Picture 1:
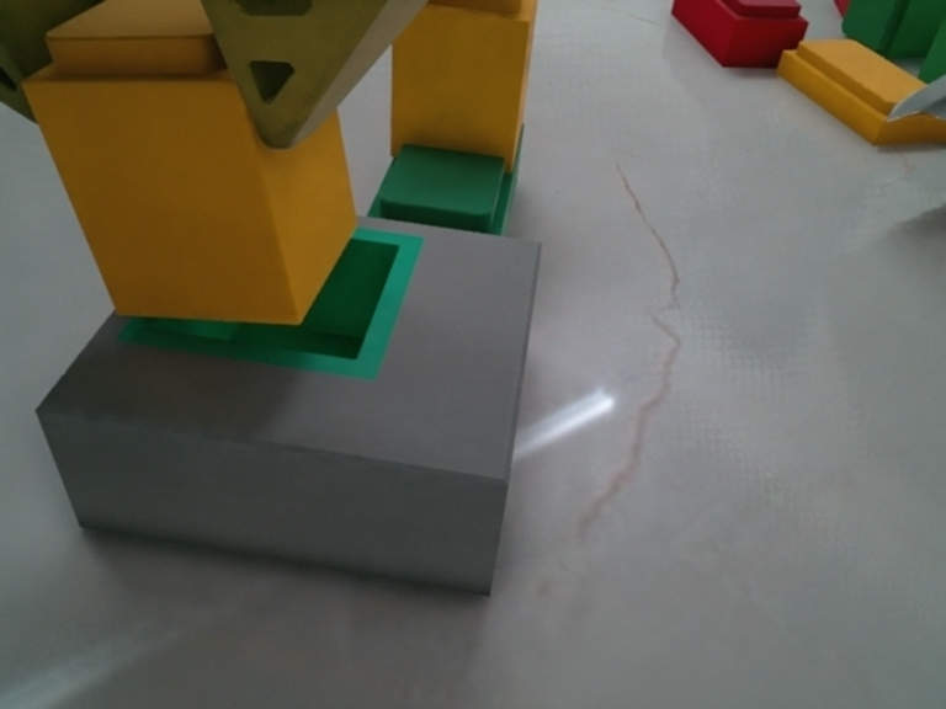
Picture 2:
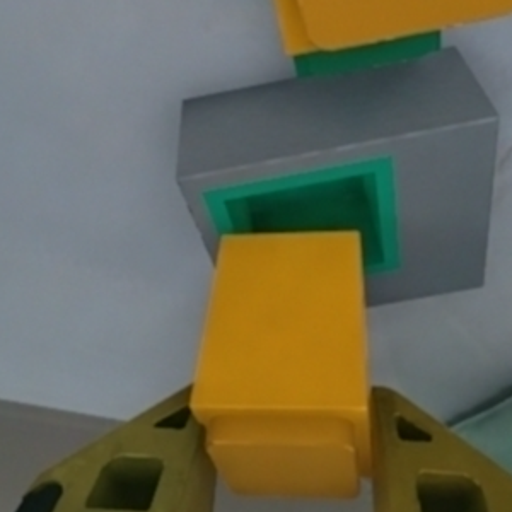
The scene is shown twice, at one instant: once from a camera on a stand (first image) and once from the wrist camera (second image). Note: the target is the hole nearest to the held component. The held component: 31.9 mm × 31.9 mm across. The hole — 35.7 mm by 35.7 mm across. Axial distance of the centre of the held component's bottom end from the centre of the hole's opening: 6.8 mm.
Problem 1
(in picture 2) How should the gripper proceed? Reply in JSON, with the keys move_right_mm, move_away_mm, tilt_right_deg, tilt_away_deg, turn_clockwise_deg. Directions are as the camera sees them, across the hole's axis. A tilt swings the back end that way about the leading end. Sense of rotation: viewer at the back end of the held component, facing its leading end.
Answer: {"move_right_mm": 4.5, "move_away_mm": -6.2, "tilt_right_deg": 9, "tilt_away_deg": 1, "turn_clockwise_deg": -2}
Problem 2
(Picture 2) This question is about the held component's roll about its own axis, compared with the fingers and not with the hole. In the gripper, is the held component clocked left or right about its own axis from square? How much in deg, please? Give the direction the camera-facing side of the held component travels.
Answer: 5° left
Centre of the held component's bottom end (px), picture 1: (245, 266)
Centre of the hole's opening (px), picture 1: (286, 283)
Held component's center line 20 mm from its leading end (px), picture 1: (215, 160)
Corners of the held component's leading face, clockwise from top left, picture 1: (201, 219), (358, 224), (299, 325), (116, 315)
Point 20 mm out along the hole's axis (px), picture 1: (277, 187)
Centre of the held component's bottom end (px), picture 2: (297, 274)
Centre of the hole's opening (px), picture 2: (309, 234)
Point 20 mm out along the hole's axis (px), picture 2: (321, 305)
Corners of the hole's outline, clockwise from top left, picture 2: (223, 200), (375, 171), (384, 262), (254, 286)
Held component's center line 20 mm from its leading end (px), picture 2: (293, 352)
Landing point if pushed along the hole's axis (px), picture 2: (294, 251)
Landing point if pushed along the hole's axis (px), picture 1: (249, 298)
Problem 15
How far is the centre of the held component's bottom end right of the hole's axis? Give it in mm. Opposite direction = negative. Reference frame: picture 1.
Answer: -6.8
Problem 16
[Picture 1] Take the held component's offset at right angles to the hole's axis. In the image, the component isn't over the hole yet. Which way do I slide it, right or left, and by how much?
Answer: Right, 6.8 mm
